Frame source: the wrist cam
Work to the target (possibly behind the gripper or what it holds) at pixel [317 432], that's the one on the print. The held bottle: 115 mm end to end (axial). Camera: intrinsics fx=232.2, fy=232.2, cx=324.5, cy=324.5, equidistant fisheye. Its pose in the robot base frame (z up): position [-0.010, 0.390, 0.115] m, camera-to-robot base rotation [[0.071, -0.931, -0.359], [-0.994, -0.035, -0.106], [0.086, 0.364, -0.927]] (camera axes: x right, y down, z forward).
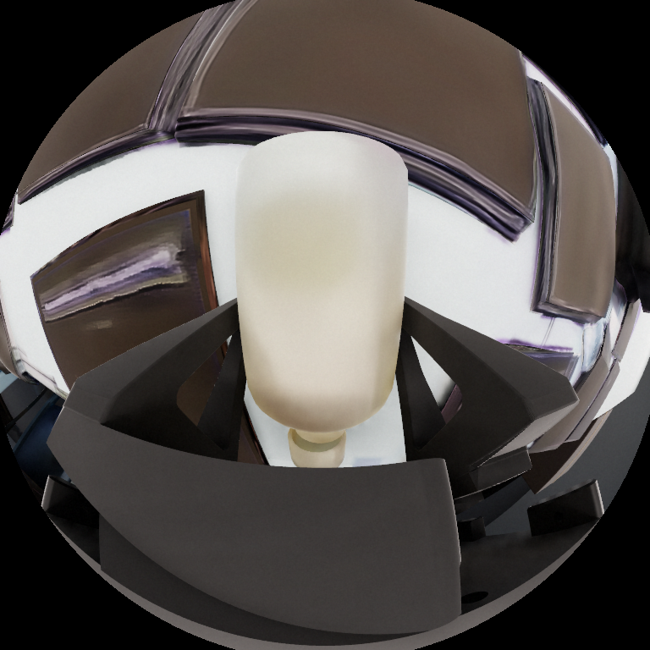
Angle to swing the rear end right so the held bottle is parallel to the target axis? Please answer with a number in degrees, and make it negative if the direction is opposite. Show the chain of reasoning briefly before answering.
Leading end at (320, 424)
50 mm back along its center line: (320, 331)
If it were straight, that would be at (319, 332)
The difference has a component of 1.6 px right
At about 2.54 px/mm, that's 1.6 / 2.54 = 0.6 mm
Its rear end leans asin(0.6 / 50) = 1° that way, so its leading end points left
=> -1
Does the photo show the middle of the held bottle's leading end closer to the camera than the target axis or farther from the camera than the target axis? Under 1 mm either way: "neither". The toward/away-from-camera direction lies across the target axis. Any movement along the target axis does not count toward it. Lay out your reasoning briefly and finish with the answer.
Leading end at (320, 424), target at (317, 432)
Gap along the axis ≈ 6.0 mm
Pushed straight in, it lands at (320, 432)
Its miss has a component of 0.2 px farther from the camera
Scale that way ≈ 1.38 px/mm
Offset = 0.2 / 1.38 = 0.1 mm
=> neither
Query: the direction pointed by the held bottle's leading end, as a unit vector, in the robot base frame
[-1.00, -0.06, 0.02]
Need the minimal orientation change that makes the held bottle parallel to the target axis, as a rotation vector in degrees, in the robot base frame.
[0, -1, 1]
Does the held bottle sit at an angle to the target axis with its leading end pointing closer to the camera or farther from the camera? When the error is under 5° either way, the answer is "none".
none
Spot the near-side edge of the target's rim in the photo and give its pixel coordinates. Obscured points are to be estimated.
(317, 452)
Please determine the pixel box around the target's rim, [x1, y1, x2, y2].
[291, 415, 342, 452]
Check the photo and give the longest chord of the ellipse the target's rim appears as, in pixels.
52 px
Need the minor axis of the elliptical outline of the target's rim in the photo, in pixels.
37 px
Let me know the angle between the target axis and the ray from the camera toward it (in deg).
43°
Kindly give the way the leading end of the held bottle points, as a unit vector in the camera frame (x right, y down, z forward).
[-0.01, 0.94, 0.34]
